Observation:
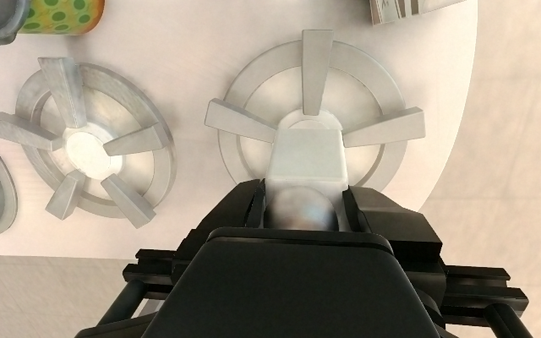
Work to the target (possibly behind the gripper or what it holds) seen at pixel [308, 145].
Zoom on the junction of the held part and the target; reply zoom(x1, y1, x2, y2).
zoom(210, 70, 420, 280)
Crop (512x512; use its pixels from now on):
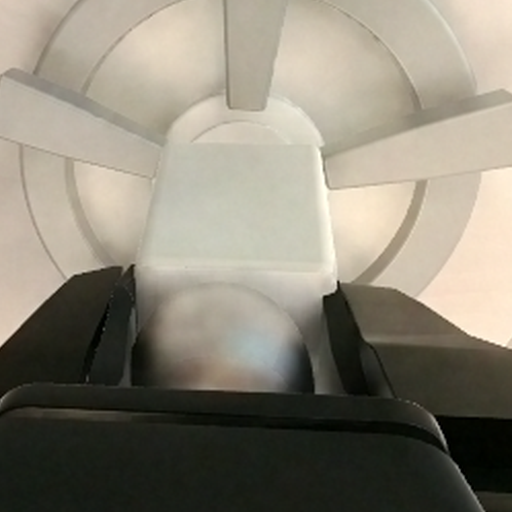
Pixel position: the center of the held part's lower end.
[237, 216]
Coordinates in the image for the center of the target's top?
[239, 185]
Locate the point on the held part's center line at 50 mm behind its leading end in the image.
[232, 330]
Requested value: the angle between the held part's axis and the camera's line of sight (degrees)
21 degrees
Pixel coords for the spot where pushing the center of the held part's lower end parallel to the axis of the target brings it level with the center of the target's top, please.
[239, 169]
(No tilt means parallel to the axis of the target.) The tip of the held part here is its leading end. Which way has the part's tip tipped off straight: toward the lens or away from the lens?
Away from the lens, by 2°.
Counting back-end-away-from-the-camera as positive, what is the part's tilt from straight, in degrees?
-2 degrees
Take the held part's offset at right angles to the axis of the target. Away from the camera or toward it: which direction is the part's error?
Toward the camera.
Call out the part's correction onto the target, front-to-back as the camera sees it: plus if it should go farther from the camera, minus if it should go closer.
+4.7 mm
